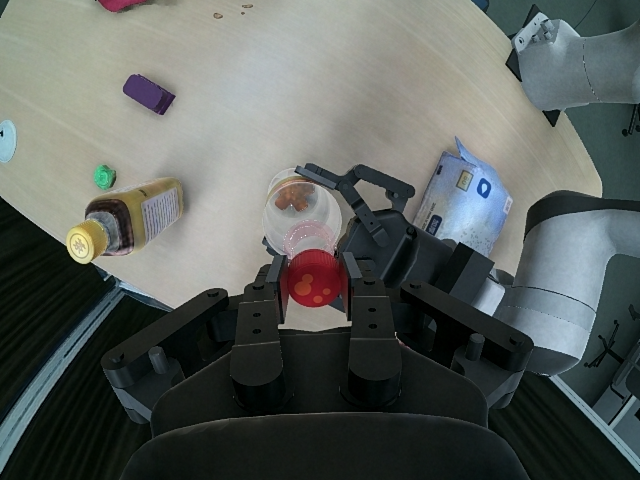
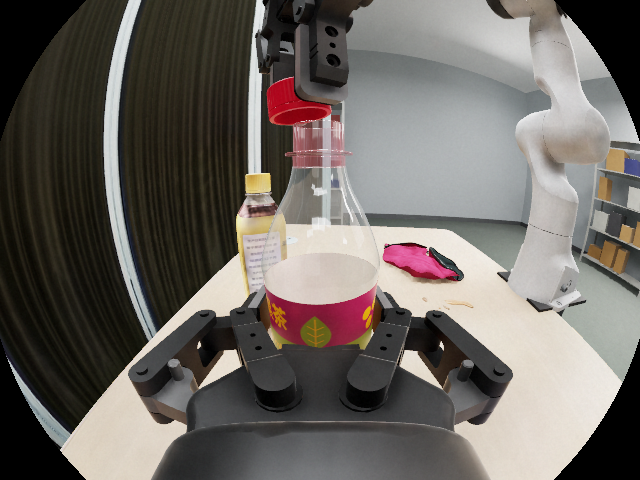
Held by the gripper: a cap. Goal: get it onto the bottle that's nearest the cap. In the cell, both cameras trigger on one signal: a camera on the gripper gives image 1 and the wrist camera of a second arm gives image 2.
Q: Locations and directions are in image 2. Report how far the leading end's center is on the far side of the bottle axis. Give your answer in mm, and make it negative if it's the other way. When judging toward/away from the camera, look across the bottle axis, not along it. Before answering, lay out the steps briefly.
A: Image 2: leading end at (300, 116), bottle at (318, 124)
Image 1: leading end at (313, 271), bottle at (312, 254)
Let g be the gap along the axis, d the offset away from image 2's camera, and s the offset to the right in image 2
s ≈ -8.6 mm
In image 2 it looks 3.9 mm out along the axis: 0.98 g - 0.18 d - 0.01 s = 3.9
In image 1 it looks -2.9 mm across the axis (right is positive): -0.74 d + 0.67 s = -2.9
Solving: g = 3.2 mm, d = -3.9 mm
So: -3.9
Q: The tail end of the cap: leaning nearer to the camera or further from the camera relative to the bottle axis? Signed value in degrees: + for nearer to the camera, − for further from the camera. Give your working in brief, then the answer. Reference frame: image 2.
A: Leading end at (300, 116)
10 mm back along its center line: (297, 97)
If it were straight, that would be at (300, 97)
The difference has a component of 0.3 px further from the camera
At about 0.59 px/mm, that's 0.3 / 0.59 = 0.5 mm
Its tail end leans asin(0.5 / 10) = 3° that way, so its leading end points nearer to the camera
So: -3
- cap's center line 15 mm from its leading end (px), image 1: (314, 286)
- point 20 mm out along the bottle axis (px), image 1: (317, 268)
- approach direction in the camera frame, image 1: [-0.16, -0.31, 0.94]
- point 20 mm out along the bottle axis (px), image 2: (318, 86)
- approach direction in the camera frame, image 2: [0.00, 0.95, 0.32]
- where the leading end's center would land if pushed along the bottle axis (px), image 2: (300, 122)
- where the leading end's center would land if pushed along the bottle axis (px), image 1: (313, 269)
